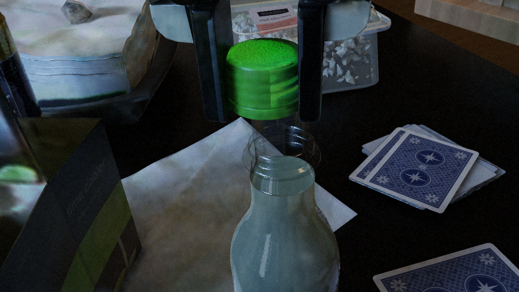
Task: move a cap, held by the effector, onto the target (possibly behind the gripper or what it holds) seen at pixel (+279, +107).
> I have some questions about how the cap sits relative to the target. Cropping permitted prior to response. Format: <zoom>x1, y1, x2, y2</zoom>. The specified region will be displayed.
<zoom>210, 30, 350, 170</zoom>
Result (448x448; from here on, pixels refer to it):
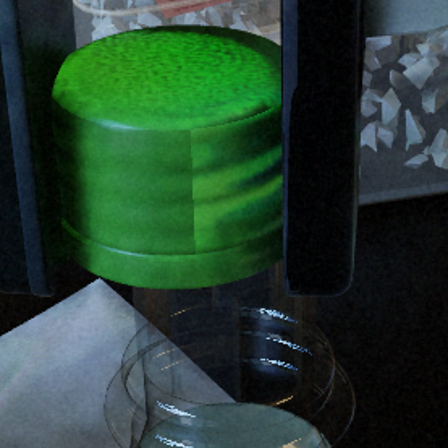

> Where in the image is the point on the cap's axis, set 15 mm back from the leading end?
(175, 93)

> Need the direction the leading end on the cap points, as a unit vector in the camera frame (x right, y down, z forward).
[0.05, 0.82, 0.57]

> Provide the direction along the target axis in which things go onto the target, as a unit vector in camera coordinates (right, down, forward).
[0.06, 0.81, 0.58]

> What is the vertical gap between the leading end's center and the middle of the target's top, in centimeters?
0.57 cm

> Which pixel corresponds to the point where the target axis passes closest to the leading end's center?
(221, 202)

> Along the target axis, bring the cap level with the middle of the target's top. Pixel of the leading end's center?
(184, 273)

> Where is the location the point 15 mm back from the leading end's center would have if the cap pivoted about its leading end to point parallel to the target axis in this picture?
(174, 94)

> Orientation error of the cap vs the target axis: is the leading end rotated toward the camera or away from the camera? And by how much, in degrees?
Toward, 0.8 degrees

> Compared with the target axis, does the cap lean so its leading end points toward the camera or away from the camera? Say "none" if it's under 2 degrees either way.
none

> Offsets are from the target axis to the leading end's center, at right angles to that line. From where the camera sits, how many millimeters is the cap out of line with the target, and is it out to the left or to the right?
4.4 mm, to the left

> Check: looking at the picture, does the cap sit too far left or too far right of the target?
Too far left

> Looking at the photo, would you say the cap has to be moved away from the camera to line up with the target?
Yes

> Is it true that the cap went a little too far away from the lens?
No

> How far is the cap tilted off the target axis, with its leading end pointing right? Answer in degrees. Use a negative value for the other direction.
-0.4
